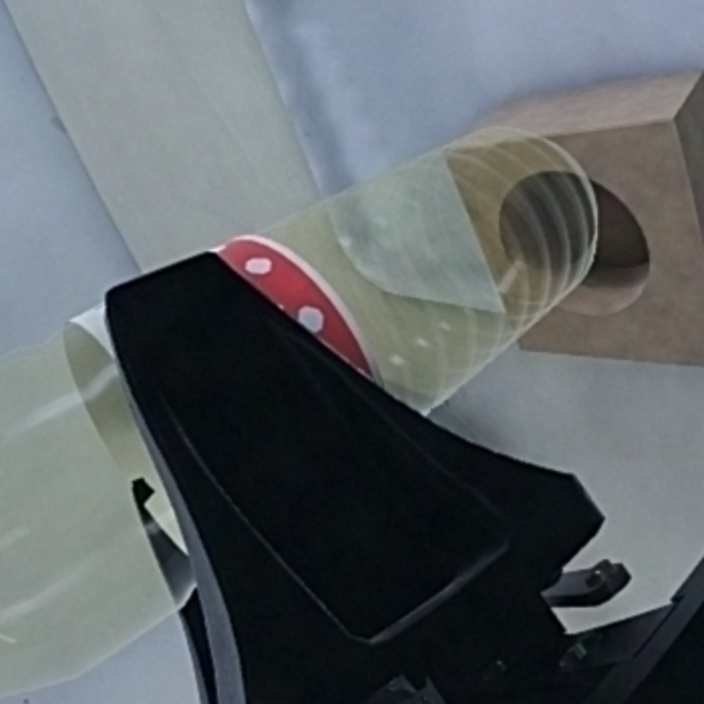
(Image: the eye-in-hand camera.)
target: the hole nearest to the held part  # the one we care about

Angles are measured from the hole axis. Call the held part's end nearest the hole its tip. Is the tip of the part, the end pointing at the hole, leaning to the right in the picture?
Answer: Yes

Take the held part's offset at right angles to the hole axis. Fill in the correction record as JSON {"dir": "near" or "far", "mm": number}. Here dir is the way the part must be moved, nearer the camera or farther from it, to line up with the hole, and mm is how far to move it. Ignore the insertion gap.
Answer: {"dir": "far", "mm": 12}

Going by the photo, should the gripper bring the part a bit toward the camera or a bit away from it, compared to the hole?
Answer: A bit away from the camera, 12 mm.

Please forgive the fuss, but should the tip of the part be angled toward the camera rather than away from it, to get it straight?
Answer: Yes

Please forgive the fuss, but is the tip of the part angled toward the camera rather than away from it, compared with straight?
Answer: No

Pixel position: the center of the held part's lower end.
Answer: (533, 204)

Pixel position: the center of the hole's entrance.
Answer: (571, 246)

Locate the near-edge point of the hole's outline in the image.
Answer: (616, 196)

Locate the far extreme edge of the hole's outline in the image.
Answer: (532, 289)

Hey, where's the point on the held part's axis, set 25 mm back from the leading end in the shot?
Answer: (489, 232)

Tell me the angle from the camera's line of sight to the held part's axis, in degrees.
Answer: 37

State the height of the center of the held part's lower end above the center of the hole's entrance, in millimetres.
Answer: 10

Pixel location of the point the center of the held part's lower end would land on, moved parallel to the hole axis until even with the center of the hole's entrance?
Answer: (547, 189)
